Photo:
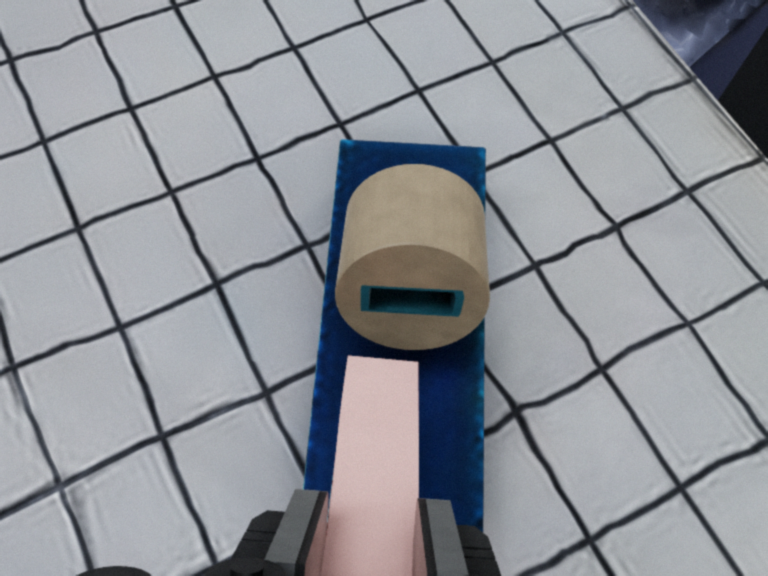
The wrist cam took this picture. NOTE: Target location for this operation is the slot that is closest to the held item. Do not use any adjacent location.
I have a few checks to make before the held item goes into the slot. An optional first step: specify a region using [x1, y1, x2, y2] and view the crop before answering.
[140, 176, 540, 576]
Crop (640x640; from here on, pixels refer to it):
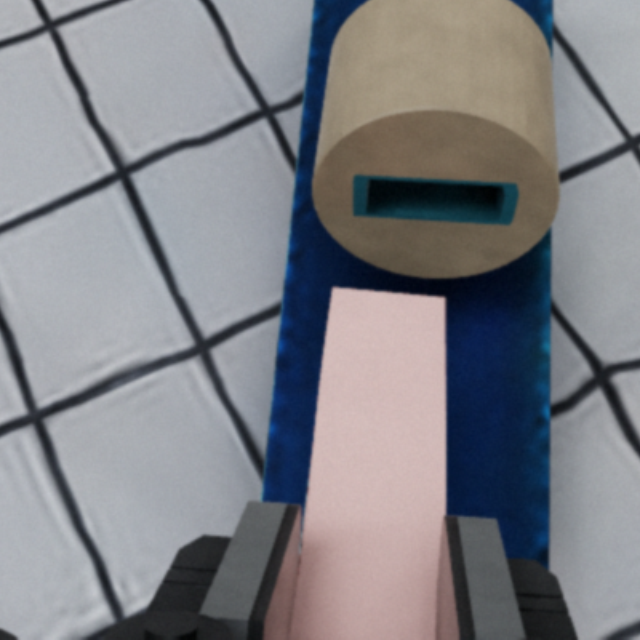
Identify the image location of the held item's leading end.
(388, 298)
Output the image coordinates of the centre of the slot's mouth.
(434, 200)
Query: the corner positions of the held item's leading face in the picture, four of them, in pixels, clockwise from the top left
(332, 286), (445, 295), (444, 310), (332, 301)
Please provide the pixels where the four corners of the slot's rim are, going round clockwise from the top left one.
(366, 178), (506, 186), (501, 221), (366, 213)
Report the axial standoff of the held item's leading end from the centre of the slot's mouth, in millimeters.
18.1 mm
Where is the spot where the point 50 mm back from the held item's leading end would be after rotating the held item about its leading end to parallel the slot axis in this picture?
(368, 585)
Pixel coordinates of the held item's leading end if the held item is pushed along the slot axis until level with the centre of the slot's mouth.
(394, 218)
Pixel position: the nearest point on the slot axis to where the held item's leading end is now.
(431, 280)
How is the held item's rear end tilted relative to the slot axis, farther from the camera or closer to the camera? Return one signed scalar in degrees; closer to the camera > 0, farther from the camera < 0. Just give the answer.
4
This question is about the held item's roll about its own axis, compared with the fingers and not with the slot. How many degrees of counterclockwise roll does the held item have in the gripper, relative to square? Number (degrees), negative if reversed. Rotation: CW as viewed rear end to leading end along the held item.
0
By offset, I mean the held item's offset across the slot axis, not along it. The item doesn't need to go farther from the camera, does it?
No, it doesn't.
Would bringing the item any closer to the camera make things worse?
No
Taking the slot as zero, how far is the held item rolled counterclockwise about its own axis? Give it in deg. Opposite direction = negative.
-1
